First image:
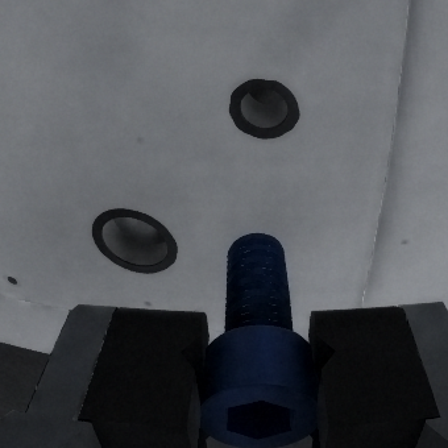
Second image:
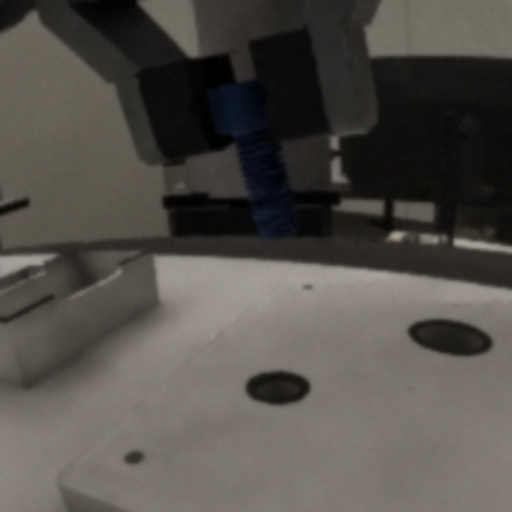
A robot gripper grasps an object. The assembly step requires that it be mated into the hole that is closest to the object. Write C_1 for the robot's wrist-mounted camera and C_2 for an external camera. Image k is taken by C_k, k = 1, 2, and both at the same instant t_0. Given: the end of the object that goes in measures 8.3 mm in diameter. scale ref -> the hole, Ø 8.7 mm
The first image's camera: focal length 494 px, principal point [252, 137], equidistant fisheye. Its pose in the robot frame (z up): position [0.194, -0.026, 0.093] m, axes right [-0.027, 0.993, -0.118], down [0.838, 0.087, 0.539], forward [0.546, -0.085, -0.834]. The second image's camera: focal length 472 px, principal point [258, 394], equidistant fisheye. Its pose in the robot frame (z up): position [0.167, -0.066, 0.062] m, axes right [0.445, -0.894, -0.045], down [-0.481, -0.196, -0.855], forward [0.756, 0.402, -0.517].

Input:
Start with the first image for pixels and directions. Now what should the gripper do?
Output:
Swing the object's back end 6° to the left and 10° away from the viewer, pivoting on its leading end. Shift the object 2.8 mm to the left and 7.0 mm toward the viewer. Then guide it straight in.
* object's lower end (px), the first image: [255, 253]
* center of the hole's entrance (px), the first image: [263, 110]
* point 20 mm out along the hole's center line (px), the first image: [250, 176]
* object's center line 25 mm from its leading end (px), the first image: [258, 392]
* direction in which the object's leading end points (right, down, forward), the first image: [-0.01, -0.40, 0.91]
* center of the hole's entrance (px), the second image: [277, 386]
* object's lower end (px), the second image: [279, 232]
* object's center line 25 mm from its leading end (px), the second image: [248, 102]
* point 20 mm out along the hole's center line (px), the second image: [274, 289]
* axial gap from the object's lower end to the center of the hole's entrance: 28.8 mm
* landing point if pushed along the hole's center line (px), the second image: [283, 368]
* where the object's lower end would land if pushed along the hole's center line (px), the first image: [273, 143]
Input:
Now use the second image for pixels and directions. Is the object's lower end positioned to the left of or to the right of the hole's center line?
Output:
right
